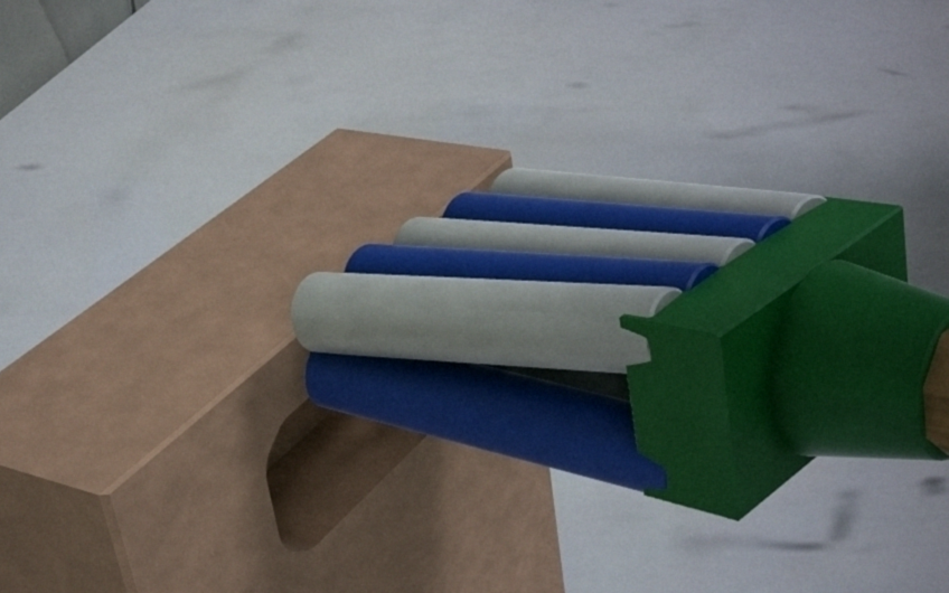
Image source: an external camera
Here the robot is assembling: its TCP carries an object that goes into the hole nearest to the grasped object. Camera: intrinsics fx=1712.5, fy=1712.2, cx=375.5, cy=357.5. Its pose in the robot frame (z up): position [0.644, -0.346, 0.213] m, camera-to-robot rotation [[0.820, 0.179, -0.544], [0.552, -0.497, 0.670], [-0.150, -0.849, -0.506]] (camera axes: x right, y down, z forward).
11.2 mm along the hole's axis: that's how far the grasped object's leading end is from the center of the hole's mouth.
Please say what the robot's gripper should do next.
Tilt the object's tail end 11° further from the camera, pivoting on its leading end. Turn it 4° anticlockwise, as seen from its tail end. Shift the object 16.8 mm toward the bottom of the picture and 13.9 mm further from the camera. Then slide it straight in.

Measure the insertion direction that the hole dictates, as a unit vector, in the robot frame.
[-1.00, 0.00, 0.00]

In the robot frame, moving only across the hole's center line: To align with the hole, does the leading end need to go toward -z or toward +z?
-z

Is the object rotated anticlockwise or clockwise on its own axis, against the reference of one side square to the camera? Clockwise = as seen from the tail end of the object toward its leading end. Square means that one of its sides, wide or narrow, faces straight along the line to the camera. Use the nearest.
Anticlockwise
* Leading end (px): (420, 281)
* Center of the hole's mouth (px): (374, 413)
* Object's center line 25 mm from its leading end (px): (589, 313)
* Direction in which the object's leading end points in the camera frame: [-0.70, -0.17, 0.69]
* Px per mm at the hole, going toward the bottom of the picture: 7.9
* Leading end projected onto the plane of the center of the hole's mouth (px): (342, 267)
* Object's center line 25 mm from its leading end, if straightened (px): (612, 317)
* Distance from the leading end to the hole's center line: 21.8 mm
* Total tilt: 11°
